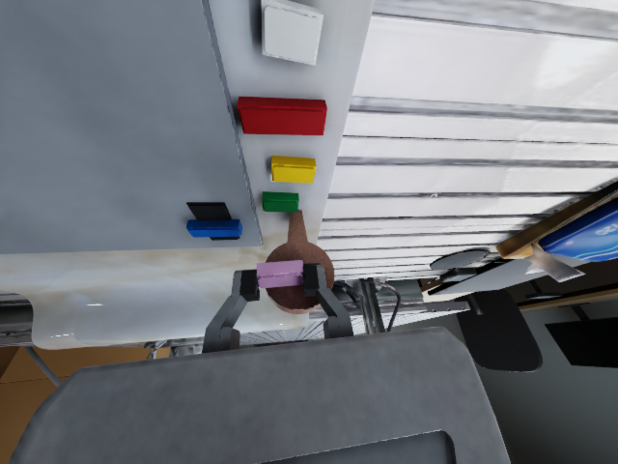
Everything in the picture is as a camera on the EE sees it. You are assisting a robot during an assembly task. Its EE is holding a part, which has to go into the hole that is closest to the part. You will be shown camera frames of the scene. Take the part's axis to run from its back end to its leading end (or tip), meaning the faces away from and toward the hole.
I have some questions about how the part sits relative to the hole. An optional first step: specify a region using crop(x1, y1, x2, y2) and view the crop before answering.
crop(210, 210, 360, 360)
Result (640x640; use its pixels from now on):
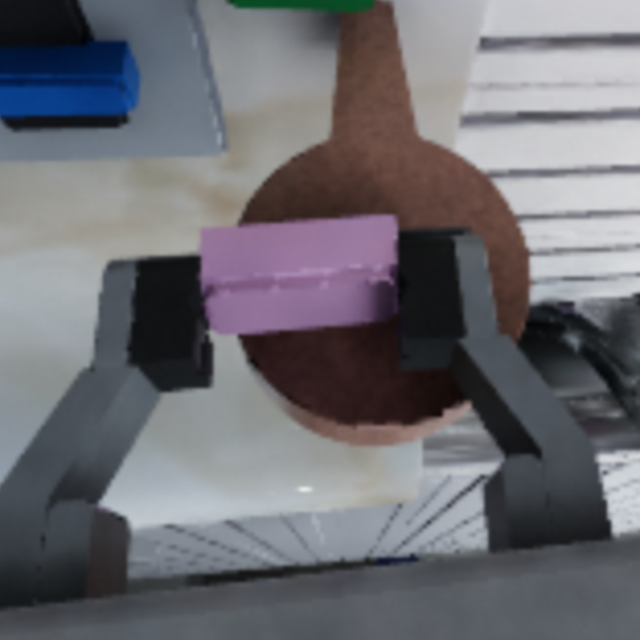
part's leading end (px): (305, 301)
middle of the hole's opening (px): (381, 264)
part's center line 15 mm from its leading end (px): (299, 254)
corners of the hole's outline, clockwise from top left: (295, 236), (462, 230), (468, 293), (295, 301)
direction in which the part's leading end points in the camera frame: [-0.05, 0.69, 0.72]
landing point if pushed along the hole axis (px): (307, 320)
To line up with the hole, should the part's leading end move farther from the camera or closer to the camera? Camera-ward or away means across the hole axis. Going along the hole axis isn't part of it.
farther
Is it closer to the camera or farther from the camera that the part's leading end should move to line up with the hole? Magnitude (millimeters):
farther, 10.9 mm
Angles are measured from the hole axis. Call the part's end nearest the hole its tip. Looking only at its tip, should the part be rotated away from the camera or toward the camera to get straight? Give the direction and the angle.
Away from the camera, 12°
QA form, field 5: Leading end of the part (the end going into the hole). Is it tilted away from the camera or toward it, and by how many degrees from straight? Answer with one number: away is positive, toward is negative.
-12°
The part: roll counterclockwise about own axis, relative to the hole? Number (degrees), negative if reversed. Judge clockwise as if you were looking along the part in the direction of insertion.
2
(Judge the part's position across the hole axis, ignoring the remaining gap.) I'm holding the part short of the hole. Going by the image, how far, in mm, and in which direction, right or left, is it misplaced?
13.9 mm, left
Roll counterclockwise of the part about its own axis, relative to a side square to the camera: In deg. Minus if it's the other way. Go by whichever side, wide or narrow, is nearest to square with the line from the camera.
-5
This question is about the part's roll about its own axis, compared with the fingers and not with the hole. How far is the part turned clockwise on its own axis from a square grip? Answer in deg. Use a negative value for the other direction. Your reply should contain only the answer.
-1
